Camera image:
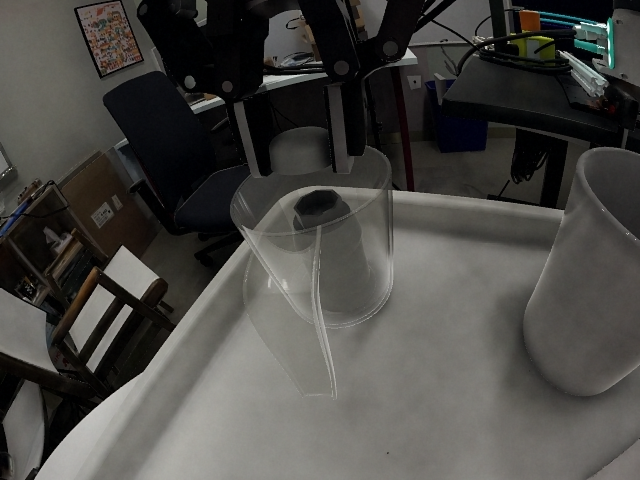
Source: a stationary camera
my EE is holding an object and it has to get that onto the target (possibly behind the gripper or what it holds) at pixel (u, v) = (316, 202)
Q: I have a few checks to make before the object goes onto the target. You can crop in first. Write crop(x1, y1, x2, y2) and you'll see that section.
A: crop(240, 110, 380, 250)
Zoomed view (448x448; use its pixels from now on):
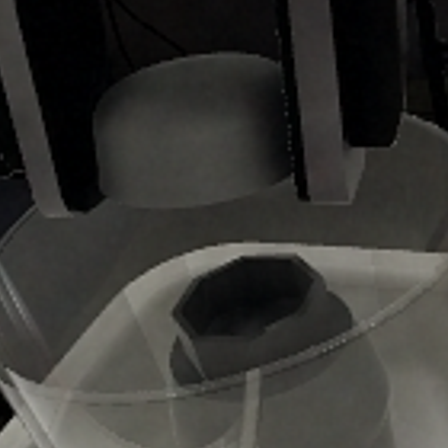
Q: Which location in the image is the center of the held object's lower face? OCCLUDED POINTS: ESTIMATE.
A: x=204, y=159
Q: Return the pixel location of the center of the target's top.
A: x=245, y=295
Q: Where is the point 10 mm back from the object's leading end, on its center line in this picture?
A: x=192, y=94
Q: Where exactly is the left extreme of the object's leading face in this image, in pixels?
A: x=97, y=182
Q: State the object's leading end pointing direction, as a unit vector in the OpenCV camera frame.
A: [0.14, 0.77, 0.62]
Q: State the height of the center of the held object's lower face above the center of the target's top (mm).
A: 25.4
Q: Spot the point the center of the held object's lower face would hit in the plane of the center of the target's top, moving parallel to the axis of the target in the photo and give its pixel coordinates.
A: x=249, y=301
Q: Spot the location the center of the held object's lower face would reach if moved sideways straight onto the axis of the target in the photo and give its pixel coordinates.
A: x=201, y=155
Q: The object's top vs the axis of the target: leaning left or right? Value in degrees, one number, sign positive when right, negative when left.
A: 7
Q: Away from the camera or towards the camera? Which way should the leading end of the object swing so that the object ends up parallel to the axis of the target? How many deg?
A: 1° away
